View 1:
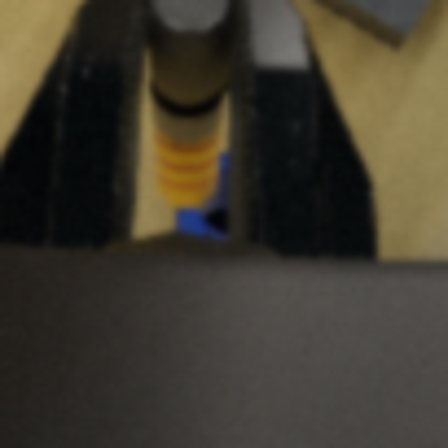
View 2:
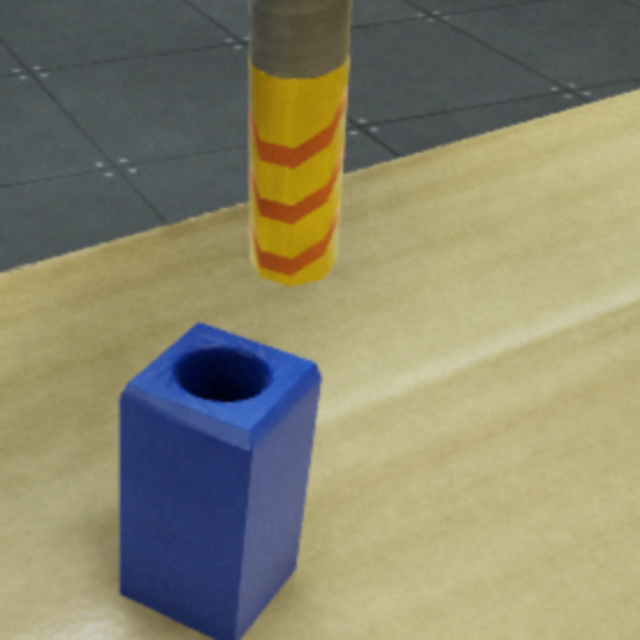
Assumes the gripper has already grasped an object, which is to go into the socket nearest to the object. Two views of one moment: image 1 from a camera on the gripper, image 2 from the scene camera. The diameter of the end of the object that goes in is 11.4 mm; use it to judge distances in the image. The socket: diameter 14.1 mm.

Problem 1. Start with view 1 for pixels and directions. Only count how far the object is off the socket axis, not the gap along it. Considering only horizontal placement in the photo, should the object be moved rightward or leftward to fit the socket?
It should be moved rightward.

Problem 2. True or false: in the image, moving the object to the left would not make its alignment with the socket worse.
False

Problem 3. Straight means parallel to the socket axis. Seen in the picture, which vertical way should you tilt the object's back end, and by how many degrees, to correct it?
Down, 9°

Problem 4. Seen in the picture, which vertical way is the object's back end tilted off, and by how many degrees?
Up, 9°
